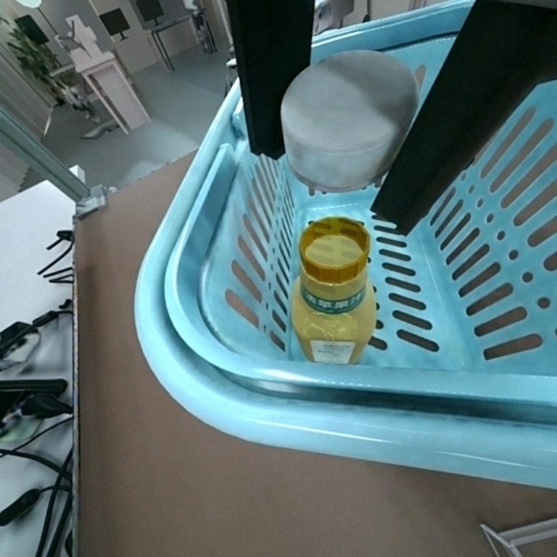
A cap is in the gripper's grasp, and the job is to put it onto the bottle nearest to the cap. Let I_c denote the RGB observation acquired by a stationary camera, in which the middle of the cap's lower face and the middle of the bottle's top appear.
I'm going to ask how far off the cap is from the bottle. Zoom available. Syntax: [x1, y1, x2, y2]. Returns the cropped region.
[210, 50, 500, 340]
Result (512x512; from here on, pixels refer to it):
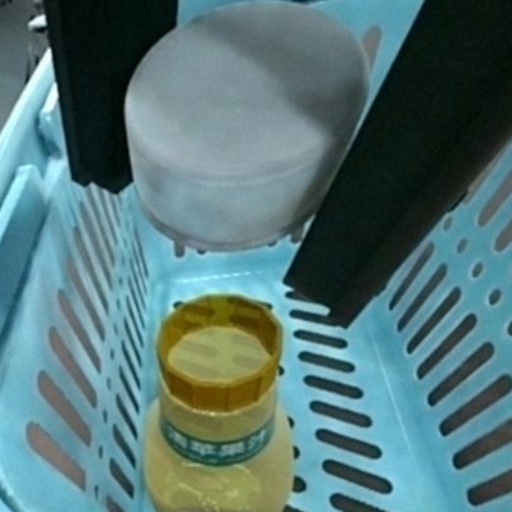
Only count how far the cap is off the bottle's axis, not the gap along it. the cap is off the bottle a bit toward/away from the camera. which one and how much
away, 13.8 mm
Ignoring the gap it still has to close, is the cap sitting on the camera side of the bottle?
No
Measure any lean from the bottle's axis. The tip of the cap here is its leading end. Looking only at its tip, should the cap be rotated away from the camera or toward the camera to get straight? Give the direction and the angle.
Toward the camera, 16°
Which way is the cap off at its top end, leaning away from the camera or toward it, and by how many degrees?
Toward the camera, 16°
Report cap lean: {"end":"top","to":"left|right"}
{"end":"top","to":"right"}
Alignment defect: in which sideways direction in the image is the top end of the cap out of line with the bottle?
Right
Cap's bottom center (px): (229,171)
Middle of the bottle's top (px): (217,336)
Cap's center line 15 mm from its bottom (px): (239,93)
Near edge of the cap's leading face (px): (224,254)
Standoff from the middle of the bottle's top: 34.7 mm
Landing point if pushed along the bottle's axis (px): (223,299)
